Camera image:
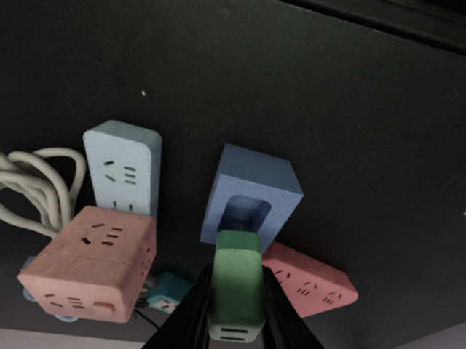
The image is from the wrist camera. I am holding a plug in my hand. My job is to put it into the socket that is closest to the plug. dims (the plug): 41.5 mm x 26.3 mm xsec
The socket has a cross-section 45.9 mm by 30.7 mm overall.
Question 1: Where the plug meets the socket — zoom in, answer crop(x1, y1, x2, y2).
crop(80, 89, 340, 349)
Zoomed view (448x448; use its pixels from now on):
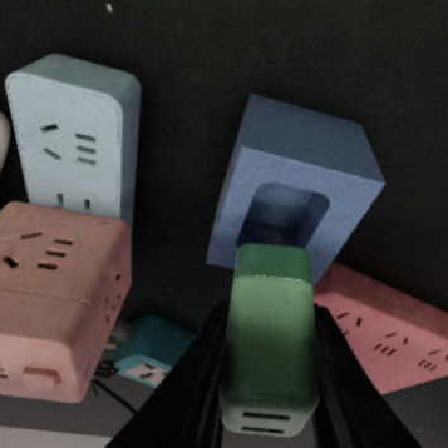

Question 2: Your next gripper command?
Swing the plug's tail end 4° toward the viewer, pivoting on its leading end. Roll it 13° clockwise, as seen from its tail end. Move the plug 3 mm to the right and 5 mm toward the viewer. Then guide it straight in.

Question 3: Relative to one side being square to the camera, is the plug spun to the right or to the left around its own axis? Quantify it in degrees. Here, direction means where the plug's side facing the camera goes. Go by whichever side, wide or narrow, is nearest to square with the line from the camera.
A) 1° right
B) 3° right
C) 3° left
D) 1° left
B

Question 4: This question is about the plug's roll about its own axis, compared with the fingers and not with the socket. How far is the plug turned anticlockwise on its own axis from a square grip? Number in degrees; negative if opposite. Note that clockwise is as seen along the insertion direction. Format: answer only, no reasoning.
-1
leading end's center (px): (272, 238)
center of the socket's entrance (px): (280, 225)
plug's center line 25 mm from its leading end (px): (270, 296)
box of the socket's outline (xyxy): [232, 178, 335, 263]
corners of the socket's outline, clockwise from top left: (260, 178), (335, 196), (295, 263), (232, 250)
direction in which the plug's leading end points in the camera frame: [0.06, -0.64, 0.77]
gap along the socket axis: 3 mm
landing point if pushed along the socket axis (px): (272, 233)
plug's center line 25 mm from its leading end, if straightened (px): (271, 293)
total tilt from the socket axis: 5°
